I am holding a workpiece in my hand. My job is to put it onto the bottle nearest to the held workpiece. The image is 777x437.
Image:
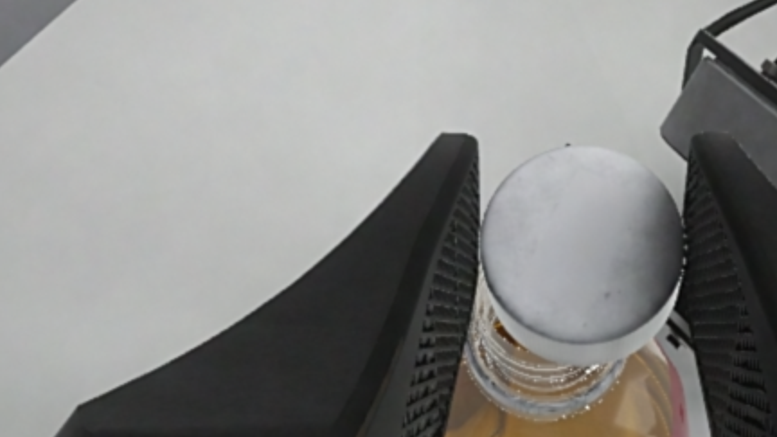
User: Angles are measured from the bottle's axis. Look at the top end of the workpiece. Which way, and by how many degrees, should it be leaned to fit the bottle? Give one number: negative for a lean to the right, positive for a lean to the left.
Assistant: -3°
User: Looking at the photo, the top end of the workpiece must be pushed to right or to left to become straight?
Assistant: right
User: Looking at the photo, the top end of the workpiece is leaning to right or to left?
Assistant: left
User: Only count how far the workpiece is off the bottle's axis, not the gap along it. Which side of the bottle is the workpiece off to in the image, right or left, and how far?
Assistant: Right, 6 mm
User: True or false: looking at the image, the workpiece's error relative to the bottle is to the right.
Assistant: True
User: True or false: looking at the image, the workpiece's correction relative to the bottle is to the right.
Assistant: False
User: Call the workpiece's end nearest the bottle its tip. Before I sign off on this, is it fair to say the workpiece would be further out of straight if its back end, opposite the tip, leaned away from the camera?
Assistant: No
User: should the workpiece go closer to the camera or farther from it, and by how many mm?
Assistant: farther from the camera, 2 mm
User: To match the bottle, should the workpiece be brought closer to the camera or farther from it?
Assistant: Farther
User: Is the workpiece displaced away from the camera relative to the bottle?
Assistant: No
